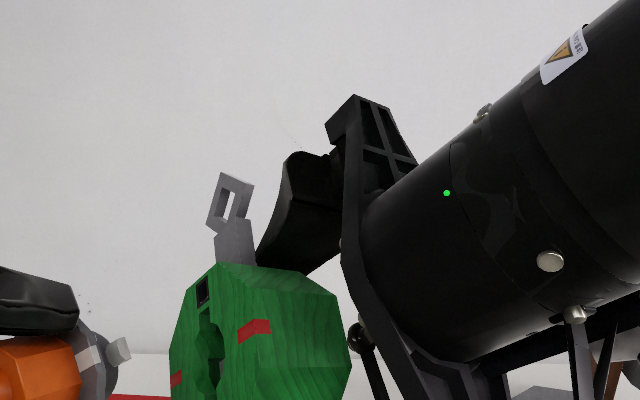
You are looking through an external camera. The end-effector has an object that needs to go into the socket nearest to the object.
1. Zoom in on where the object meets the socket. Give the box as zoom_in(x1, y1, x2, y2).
zoom_in(0, 80, 320, 400)
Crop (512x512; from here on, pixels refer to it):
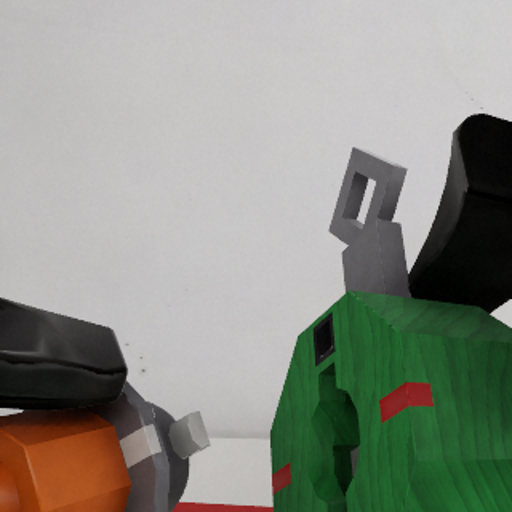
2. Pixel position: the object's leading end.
(151, 459)
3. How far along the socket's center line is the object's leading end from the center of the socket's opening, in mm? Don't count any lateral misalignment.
39.8 mm
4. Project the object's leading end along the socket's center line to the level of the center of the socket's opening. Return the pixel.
(332, 455)
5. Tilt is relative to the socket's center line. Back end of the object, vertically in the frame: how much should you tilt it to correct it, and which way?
12°, up
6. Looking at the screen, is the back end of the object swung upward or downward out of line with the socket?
downward
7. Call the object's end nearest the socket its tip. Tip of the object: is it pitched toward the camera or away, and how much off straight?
Away, 23°
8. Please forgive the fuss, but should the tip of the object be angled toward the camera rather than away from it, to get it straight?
Yes
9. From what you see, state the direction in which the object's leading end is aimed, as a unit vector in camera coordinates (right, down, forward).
[0.44, 0.06, 0.90]
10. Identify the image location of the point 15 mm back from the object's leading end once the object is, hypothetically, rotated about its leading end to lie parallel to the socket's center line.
(68, 461)
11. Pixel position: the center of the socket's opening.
(332, 444)
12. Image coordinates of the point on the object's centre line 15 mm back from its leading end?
(82, 479)
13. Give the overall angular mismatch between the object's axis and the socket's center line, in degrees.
26°
